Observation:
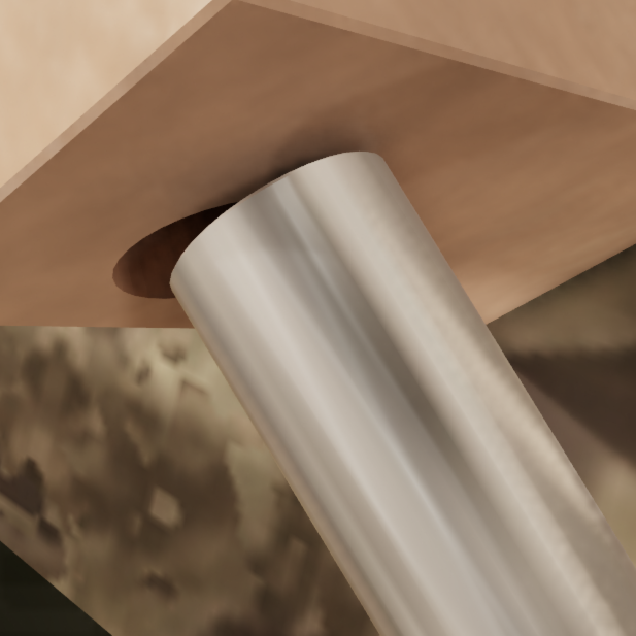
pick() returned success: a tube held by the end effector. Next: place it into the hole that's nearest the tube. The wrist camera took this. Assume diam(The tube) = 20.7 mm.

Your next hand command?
Tilt the tube's tail end 14 deg to the left and 3 deg toward the viewer, pivoting on its leading end. Shift the tube 0.005 m to the left and 0.012 m away from the viewer. Then guide it straight in.
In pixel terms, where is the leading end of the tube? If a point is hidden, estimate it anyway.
[277, 222]
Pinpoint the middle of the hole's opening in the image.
[225, 250]
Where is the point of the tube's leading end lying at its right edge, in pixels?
[382, 162]
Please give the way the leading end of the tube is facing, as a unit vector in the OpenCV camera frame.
[-0.50, -0.78, 0.37]
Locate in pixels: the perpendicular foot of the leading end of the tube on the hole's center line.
[234, 283]
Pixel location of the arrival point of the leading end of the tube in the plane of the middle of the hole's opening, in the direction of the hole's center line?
[266, 187]
